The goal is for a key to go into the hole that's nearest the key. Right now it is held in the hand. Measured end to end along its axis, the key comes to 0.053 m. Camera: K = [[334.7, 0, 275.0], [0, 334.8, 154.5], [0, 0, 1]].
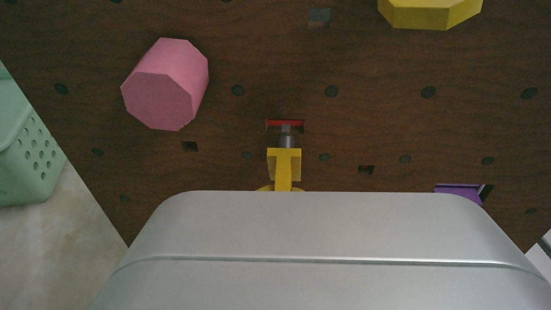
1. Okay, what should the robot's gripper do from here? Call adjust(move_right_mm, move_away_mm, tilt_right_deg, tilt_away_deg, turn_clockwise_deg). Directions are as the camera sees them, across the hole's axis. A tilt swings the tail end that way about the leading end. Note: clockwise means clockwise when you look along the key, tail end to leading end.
adjust(-0.8, -0.4, -1, -16, 0)
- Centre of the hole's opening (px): (284, 126)
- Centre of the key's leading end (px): (286, 133)
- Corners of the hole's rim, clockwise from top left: (265, 118), (304, 119), (304, 133), (266, 133)
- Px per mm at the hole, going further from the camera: 1.6
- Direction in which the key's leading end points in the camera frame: [0.06, -0.87, 0.48]
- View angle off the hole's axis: 41 deg
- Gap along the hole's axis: 4.3 mm
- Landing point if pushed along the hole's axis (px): (286, 127)
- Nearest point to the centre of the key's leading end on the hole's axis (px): (284, 132)
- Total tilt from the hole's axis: 16 deg
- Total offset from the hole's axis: 0.9 mm
